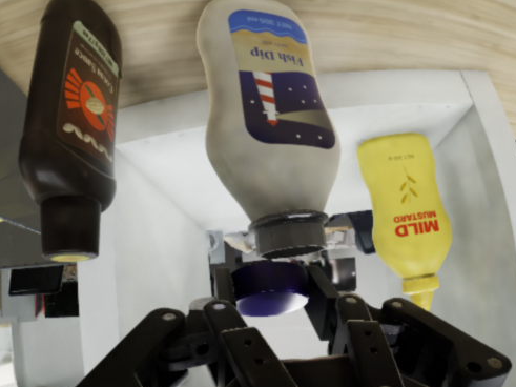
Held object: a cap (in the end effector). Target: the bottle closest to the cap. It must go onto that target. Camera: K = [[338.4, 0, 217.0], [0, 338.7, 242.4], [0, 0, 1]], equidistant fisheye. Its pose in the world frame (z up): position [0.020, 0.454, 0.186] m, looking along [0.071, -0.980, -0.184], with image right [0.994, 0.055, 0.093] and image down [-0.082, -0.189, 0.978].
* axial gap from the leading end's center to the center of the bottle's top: 10.5 mm
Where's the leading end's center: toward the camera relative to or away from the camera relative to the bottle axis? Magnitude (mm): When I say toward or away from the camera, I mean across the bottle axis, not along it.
Can't tell exactly from this view: probably between 3.0 mm toward and 12.0 mm away. A closer look or another angle would help.
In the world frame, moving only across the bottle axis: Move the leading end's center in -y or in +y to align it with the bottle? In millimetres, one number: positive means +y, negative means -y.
+8.1
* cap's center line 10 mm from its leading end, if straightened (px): (269, 298)
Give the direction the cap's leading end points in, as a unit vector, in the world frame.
[0.07, -0.31, -0.95]
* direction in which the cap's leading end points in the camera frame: [-0.03, -0.87, 0.48]
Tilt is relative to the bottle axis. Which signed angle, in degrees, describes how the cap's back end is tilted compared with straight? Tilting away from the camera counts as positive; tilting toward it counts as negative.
-19°
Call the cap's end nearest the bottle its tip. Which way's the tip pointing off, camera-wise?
Away from the camera.
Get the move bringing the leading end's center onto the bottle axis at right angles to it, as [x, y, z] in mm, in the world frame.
[12.3, 8.1, 0.0]
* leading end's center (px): (266, 278)
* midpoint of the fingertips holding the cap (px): (265, 283)
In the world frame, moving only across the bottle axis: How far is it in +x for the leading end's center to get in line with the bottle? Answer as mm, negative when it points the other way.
+12.3
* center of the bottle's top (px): (292, 252)
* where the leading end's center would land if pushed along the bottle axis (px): (264, 257)
